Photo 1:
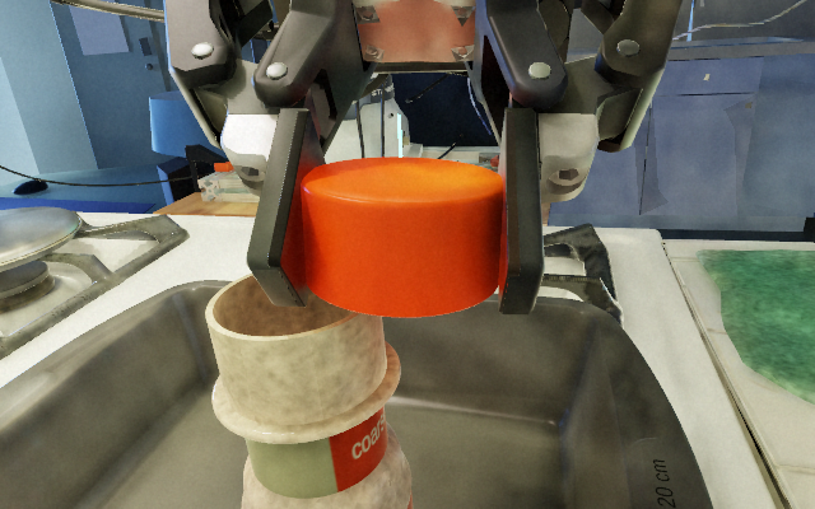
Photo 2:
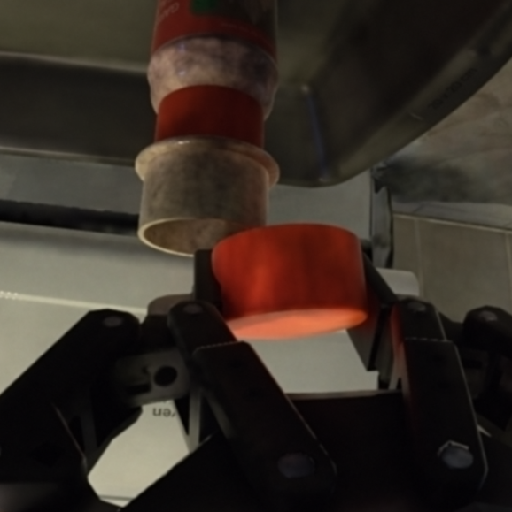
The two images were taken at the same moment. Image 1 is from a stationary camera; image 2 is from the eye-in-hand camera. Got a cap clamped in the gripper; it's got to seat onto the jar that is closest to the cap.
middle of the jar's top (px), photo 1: [293, 293]
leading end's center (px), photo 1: [402, 273]
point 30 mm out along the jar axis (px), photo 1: [272, 163]
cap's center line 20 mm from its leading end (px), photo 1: [404, 187]
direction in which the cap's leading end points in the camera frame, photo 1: [-0.02, 0.93, 0.36]
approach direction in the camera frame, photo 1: [0.07, 0.92, 0.38]
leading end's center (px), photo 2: [286, 250]
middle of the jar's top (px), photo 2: [202, 240]
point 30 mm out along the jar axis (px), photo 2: [195, 340]
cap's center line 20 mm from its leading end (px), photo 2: [291, 317]
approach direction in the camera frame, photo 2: [0.07, -0.94, 0.33]
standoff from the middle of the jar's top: 2.6 mm
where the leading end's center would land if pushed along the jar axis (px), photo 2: [286, 241]
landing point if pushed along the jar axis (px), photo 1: [403, 284]

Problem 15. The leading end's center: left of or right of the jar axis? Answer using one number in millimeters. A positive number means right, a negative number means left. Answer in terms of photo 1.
24.8

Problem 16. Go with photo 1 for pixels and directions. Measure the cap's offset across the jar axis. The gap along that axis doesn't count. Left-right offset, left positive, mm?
-24.8 mm

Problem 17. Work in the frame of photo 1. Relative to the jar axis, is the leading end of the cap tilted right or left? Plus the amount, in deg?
left, 5 degrees

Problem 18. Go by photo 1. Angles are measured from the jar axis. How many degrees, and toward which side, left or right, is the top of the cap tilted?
5 degrees, right

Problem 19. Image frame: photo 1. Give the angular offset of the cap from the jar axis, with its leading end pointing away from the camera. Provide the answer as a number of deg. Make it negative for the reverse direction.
-1

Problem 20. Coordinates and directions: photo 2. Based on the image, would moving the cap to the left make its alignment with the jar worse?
No
